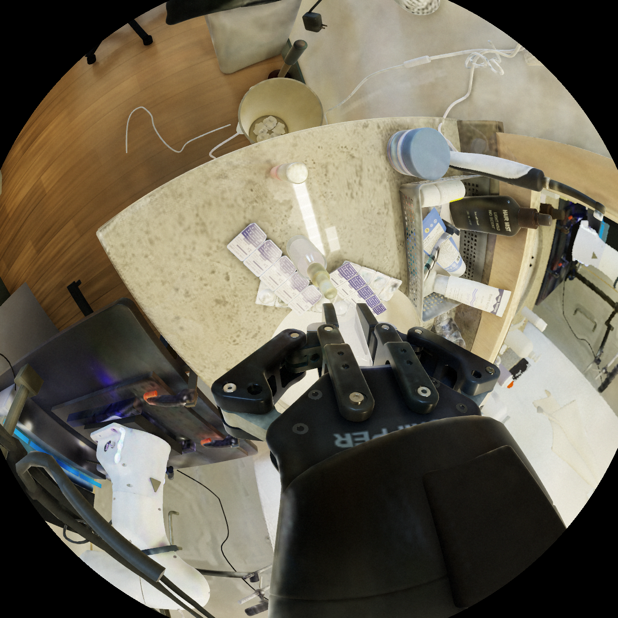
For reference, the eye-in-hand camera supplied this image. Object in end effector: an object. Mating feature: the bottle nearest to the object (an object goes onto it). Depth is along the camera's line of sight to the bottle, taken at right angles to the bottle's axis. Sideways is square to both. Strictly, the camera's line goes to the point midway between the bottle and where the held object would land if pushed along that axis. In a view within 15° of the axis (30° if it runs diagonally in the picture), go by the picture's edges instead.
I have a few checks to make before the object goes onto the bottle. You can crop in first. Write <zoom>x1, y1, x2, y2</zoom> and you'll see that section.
<zoom>300, 270, 410, 380</zoom>
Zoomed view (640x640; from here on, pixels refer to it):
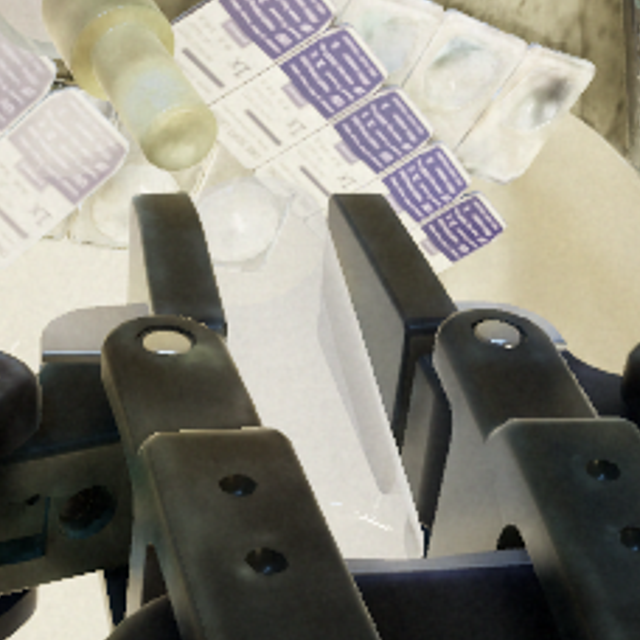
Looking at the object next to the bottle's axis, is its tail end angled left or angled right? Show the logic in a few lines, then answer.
Leading end at (246, 242)
30 mm back along its center line: (288, 405)
If it were straight, that would be at (343, 389)
The difference has a component of 53.9 px left
At about 8.9 px/mm, that's 53.9 / 8.9 = 6.1 mm
Its tail end leans asin(6.1 / 30) = 12° that way, so its leading end points right
Answer: left
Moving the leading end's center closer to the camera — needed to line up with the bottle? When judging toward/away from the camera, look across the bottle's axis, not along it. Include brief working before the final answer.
Leading end at (246, 242), bottle at (182, 140)
Gap along the axis ≈ 29.9 mm
Pushed straight on, it lands at (171, 129)
Its miss has a component of 15.0 px closer to the camera
Scale that way ≈ 5.51 px/mm
Offset = 15.0 / 5.51 = 2.7 mm
Answer: no
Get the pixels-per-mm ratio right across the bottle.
6.8
